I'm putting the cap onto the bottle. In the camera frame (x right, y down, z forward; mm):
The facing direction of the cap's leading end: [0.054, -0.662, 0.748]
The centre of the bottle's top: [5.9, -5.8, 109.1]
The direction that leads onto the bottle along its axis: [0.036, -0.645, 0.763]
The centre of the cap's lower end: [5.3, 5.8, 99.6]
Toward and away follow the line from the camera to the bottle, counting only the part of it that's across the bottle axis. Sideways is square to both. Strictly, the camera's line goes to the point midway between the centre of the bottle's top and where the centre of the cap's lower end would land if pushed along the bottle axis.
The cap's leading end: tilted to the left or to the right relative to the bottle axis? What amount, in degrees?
1° right
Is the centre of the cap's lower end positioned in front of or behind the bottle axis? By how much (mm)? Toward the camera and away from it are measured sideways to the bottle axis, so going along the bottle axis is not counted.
2.7 mm behind
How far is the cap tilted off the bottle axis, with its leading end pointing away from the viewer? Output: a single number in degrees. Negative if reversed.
-1
